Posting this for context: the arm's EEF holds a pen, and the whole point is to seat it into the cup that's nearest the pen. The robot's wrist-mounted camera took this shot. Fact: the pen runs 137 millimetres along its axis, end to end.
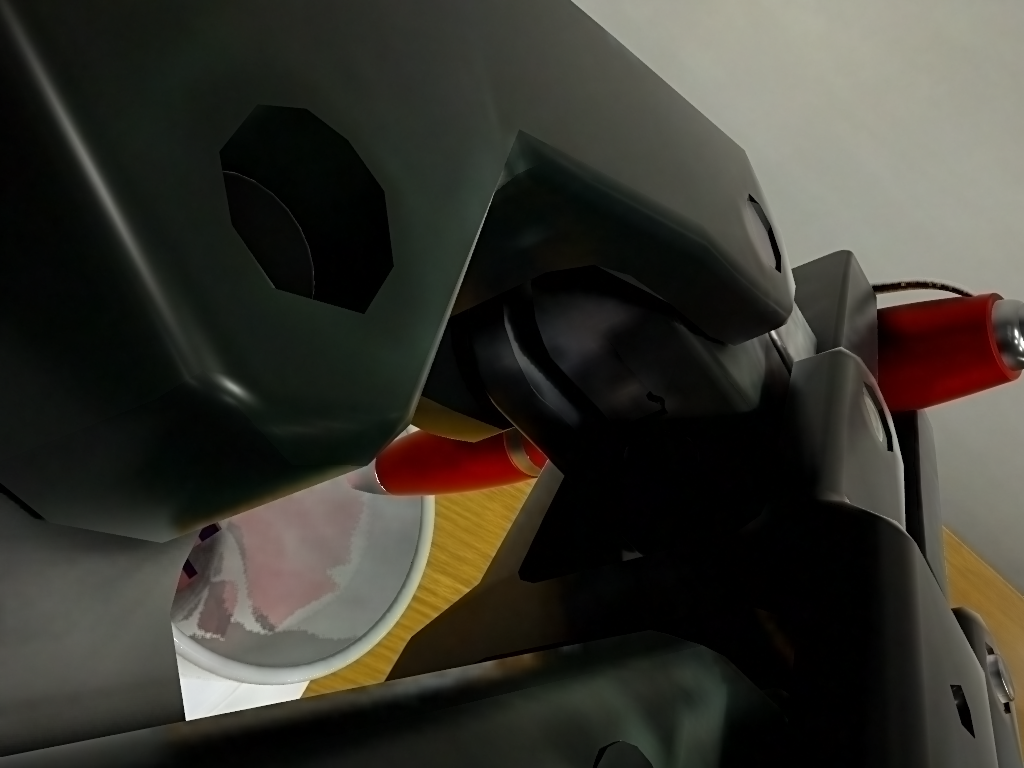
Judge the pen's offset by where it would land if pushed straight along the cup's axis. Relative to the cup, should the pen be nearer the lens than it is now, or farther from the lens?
Farther
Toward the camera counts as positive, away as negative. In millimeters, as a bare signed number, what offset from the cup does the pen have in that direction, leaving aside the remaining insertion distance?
12.0
